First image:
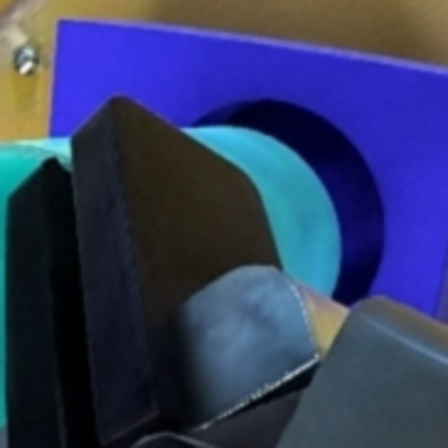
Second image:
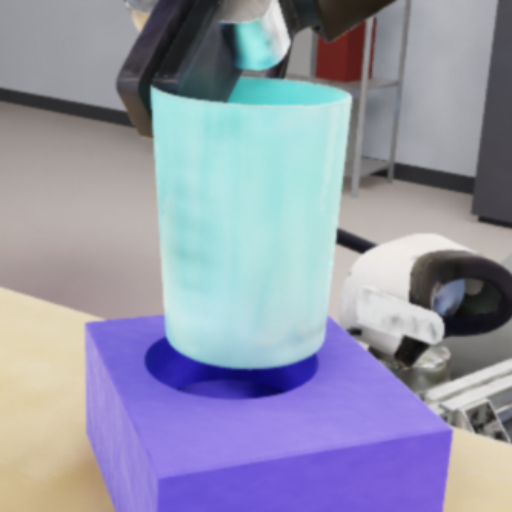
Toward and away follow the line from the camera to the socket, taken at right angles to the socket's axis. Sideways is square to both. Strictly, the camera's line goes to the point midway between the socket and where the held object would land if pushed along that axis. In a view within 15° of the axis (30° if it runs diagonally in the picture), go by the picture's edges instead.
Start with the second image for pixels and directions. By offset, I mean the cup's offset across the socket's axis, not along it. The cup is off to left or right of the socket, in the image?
Right
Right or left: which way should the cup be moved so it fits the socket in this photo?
left
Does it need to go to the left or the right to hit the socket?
left
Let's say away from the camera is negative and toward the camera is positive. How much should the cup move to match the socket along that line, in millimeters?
-1.8 mm
